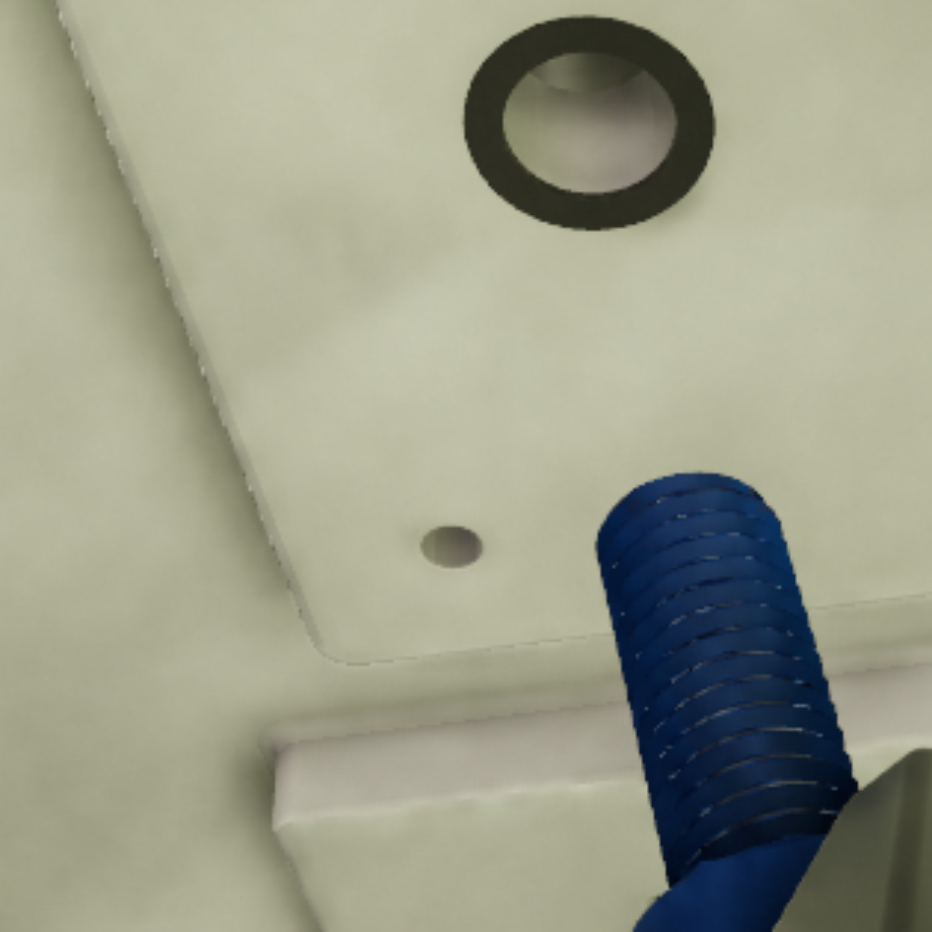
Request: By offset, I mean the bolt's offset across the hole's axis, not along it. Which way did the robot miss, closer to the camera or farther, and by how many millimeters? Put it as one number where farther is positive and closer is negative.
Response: +1.6 mm

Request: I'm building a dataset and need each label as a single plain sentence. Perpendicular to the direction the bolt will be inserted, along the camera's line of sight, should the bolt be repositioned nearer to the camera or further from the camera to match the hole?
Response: It should be repositioned nearer to the camera.

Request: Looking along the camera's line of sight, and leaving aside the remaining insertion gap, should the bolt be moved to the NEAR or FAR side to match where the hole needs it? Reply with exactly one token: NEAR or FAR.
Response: NEAR

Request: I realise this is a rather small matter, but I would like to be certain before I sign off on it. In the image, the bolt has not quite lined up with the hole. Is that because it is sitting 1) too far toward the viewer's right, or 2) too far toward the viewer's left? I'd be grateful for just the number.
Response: 1

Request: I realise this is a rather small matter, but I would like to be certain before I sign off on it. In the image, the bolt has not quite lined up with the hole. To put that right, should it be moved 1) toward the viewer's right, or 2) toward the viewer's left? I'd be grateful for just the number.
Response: 2

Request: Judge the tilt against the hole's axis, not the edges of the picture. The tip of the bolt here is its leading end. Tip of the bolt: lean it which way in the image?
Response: Right
